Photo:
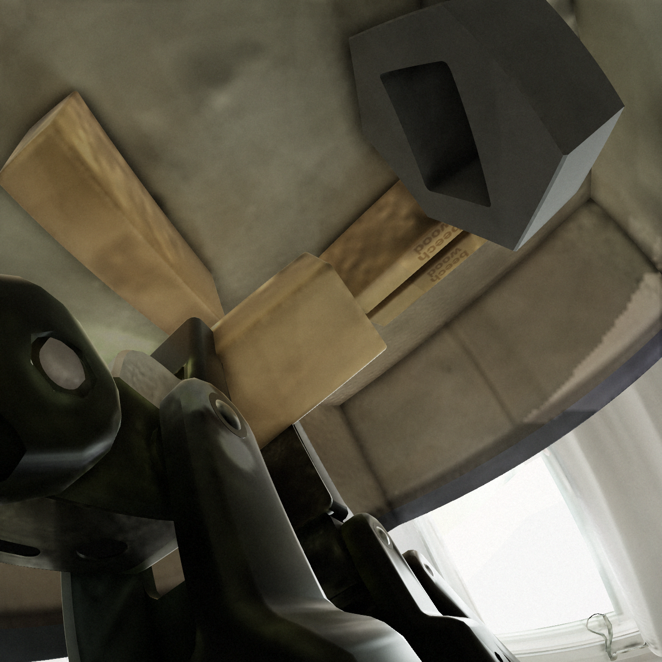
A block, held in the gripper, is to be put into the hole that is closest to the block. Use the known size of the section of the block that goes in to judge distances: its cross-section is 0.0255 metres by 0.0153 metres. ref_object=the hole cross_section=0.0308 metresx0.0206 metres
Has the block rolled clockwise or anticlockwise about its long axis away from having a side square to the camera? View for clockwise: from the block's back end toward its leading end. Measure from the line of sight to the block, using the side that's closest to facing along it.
Clockwise
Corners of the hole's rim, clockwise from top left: (377, 73), (446, 60), (492, 209), (426, 190)
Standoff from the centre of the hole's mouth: 32.4 mm
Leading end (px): (347, 298)
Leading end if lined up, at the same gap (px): (306, 221)
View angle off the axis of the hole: 53°
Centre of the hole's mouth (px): (436, 136)
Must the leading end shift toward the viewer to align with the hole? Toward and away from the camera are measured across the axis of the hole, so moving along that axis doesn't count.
Yes
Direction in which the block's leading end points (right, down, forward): [0.76, -0.65, 0.06]
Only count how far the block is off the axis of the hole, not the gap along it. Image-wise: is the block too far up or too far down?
Too far down
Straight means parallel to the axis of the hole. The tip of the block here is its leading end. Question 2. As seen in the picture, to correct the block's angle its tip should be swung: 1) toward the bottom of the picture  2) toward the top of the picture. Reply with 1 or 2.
1
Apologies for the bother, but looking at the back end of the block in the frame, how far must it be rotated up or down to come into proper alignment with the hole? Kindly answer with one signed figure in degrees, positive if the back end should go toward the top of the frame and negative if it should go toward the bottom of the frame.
+2°
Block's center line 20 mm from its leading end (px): (277, 357)
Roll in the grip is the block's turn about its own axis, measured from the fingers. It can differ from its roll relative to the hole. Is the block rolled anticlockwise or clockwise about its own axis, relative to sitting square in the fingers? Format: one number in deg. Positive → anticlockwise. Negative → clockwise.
2
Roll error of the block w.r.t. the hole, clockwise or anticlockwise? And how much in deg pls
8° anticlockwise
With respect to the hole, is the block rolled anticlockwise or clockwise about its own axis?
Anticlockwise
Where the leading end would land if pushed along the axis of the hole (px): (449, 218)
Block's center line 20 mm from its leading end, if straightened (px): (276, 355)
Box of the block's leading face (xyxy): [304, 248, 389, 348]
